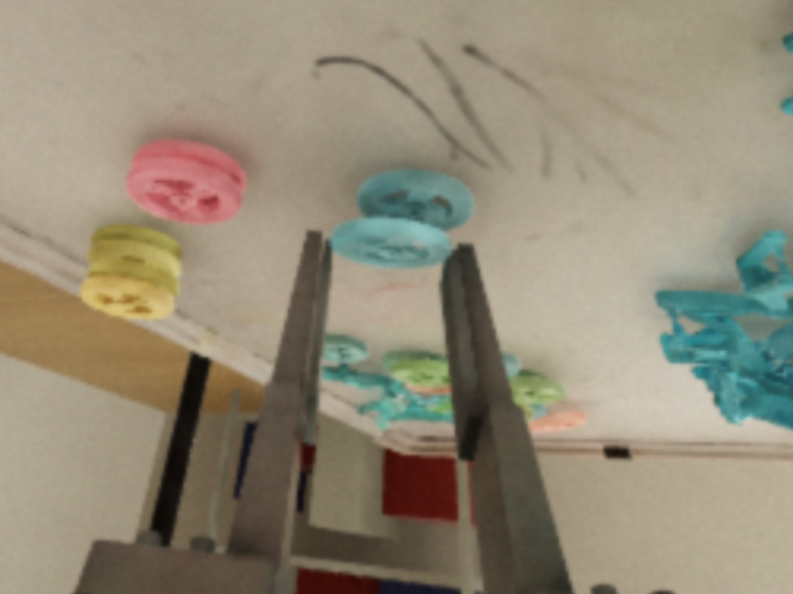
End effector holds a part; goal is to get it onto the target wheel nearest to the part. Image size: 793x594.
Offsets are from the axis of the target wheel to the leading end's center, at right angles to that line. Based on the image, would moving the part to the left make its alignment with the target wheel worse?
Yes
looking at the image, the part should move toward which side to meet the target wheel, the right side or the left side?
the right side
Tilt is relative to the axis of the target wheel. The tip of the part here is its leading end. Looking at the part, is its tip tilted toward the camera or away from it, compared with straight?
toward
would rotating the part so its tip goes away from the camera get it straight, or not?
yes
